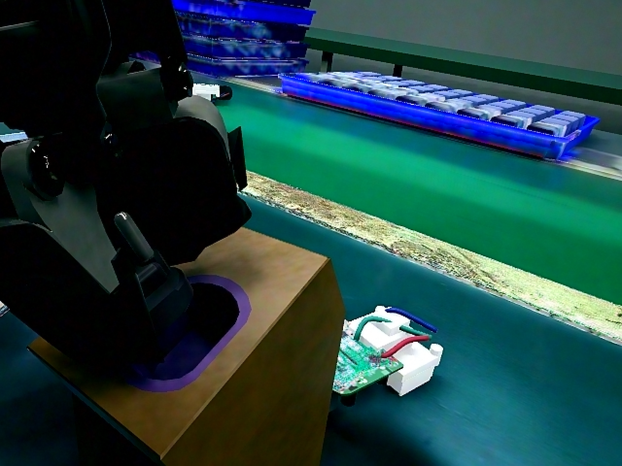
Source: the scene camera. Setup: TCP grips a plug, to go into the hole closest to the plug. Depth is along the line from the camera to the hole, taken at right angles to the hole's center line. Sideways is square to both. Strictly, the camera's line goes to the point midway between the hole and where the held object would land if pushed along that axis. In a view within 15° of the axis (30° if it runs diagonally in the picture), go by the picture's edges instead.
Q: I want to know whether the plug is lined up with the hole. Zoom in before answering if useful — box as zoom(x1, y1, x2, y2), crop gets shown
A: zoom(50, 196, 320, 466)
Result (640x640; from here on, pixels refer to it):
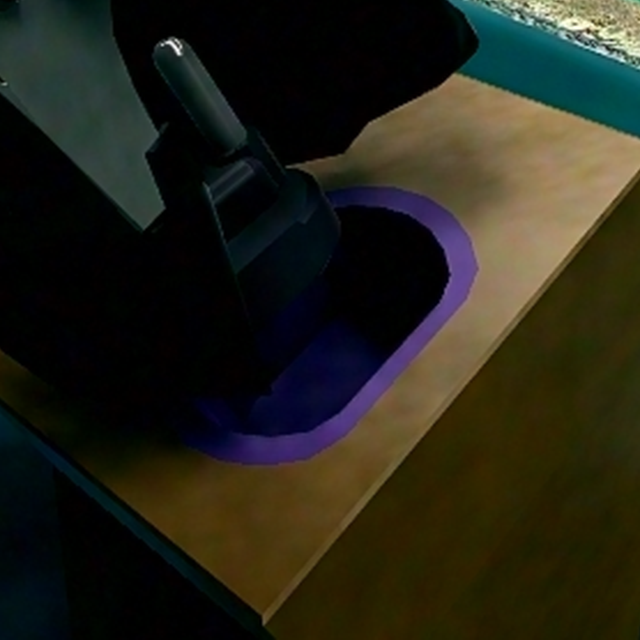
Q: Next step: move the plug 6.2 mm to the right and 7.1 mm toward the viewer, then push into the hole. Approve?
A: No. Swing the plug's rear end 13.3 deg toward the viewer, pivoting on its leading end. Then make that move, and guide it straight in.
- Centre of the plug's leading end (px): [230, 288]
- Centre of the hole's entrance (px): [314, 311]
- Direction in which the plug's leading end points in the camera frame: [0.36, 0.80, 0.48]
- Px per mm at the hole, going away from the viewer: 6.1
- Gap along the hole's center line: 3.8 mm
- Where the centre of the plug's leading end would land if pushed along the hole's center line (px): [244, 308]
